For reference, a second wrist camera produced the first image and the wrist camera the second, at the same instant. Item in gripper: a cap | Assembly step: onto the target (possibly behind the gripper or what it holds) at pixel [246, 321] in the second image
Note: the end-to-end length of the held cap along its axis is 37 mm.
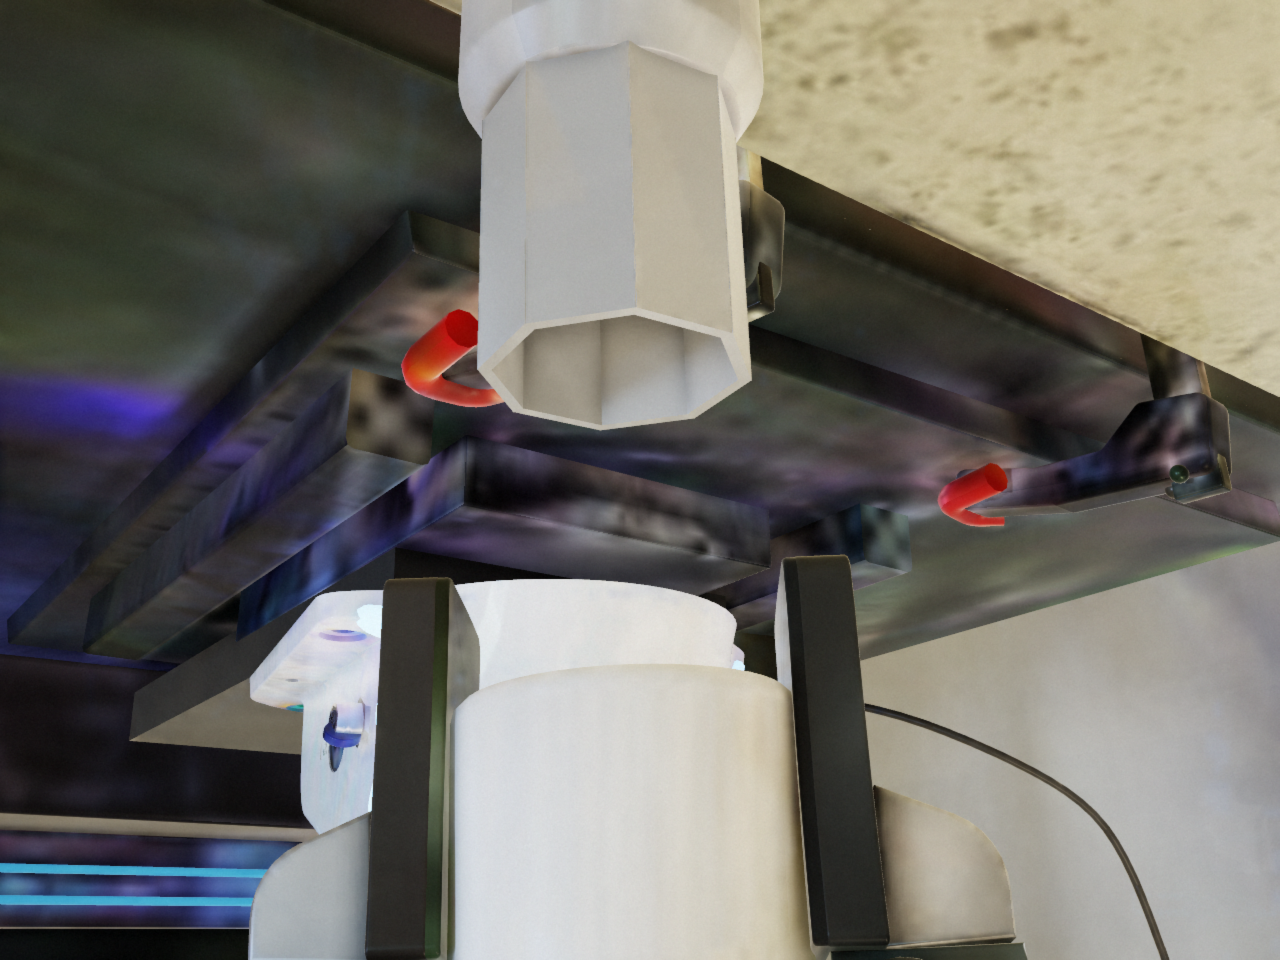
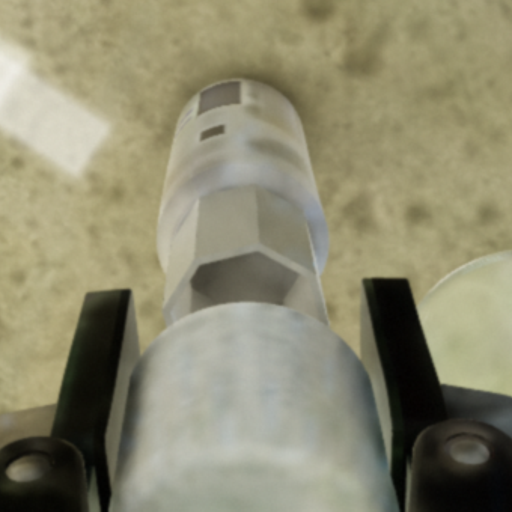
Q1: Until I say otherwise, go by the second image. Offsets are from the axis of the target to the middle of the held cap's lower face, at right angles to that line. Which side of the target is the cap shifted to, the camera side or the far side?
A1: The camera side, 3.9 mm.

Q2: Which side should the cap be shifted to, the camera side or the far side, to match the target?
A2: The far side, 3.9 mm.

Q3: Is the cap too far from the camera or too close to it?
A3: Too close to the camera, by 3.9 mm.
